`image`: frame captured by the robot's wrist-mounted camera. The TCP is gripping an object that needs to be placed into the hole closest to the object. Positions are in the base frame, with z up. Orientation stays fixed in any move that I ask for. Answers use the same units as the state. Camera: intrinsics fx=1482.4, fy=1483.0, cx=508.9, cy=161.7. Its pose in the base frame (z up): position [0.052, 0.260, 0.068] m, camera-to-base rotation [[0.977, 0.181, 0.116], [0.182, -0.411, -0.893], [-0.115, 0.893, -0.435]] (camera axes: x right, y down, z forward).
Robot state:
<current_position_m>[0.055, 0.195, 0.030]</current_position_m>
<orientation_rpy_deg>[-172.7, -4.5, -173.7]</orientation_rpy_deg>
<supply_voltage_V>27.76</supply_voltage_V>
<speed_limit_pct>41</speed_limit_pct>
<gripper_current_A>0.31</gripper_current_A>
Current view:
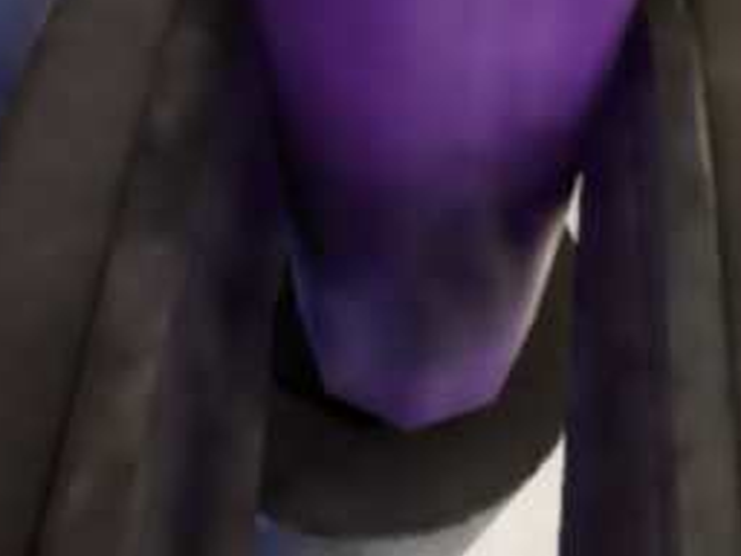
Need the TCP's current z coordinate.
0.030 m
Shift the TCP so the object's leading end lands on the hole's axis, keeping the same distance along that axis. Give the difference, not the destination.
[-0.003, 0.000, -0.002]
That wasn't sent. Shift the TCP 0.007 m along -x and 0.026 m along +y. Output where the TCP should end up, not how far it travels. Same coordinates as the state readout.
[0.048, 0.221, 0.030]
